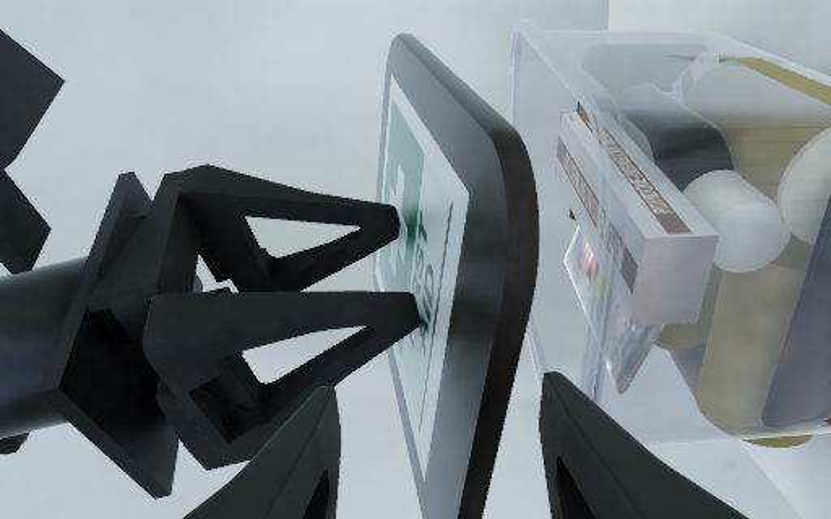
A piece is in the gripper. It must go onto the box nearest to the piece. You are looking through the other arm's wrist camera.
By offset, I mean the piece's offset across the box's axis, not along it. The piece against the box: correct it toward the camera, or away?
away

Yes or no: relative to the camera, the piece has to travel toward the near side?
No

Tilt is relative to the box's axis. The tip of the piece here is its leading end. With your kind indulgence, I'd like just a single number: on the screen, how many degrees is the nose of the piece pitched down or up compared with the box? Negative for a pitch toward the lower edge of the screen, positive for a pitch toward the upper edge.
-3°

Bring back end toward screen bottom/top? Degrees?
Toward screen bottom, 3°

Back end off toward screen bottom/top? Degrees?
Toward screen top, 3°

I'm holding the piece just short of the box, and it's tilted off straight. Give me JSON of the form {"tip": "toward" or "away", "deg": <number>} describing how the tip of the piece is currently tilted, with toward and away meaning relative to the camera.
{"tip": "away", "deg": 14}

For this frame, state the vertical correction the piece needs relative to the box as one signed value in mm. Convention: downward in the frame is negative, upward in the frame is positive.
+14.2 mm
